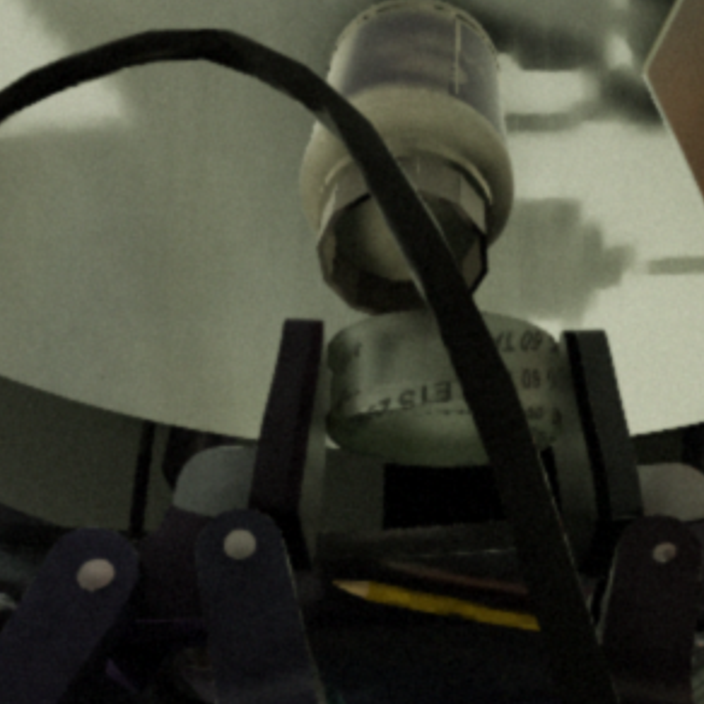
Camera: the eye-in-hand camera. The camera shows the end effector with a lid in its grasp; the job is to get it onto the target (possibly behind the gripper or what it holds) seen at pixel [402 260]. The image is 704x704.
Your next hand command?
Tilt the lid's rear end 22.6 deg toward the viewer, pivoting on its leading end. Move the lid 8 mm to the left. Then guide it straight on.
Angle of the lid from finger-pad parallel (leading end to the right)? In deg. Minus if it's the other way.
0.2
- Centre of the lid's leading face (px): (443, 356)
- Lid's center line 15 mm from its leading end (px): (443, 440)
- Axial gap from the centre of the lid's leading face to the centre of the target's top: 25 mm
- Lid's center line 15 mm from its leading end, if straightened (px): (444, 424)
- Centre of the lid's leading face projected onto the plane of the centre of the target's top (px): (442, 262)
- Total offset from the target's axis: 8 mm
